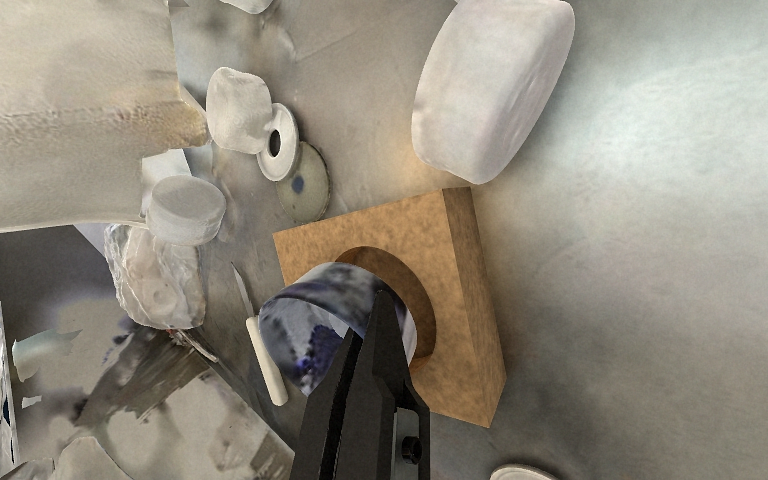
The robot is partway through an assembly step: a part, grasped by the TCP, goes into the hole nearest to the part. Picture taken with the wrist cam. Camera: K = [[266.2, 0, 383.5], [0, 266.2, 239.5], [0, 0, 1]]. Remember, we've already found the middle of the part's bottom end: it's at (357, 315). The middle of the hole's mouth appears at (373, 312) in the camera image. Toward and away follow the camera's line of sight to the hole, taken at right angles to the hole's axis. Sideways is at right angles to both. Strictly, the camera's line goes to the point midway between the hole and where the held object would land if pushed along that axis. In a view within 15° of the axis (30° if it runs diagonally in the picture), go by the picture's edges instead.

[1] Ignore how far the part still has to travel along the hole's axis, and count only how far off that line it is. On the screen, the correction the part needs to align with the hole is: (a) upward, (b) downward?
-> (b) downward
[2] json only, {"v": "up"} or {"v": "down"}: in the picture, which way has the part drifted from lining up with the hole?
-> {"v": "up"}
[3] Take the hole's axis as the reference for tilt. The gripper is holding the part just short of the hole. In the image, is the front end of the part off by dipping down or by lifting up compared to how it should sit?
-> up
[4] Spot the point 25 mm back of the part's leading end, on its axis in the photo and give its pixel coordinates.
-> (324, 358)
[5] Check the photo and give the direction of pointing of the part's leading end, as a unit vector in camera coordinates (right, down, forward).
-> [0.43, -0.43, 0.79]
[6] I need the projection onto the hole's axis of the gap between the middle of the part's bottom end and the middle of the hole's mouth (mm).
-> 9.2 mm
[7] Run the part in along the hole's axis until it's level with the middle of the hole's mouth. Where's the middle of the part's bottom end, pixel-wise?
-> (369, 307)
